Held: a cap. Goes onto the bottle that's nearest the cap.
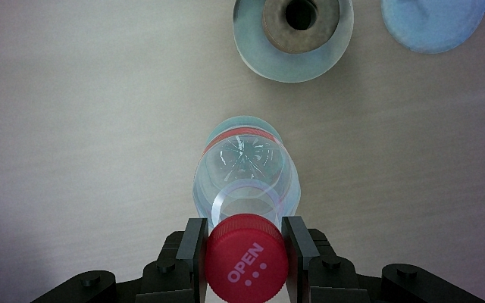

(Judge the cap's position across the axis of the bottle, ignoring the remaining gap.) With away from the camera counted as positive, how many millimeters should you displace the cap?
-2 mm

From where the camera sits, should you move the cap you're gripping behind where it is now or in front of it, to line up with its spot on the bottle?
In front
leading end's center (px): (245, 250)
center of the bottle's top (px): (247, 214)
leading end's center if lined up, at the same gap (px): (249, 244)
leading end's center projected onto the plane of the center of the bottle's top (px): (244, 219)
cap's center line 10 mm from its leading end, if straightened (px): (246, 263)
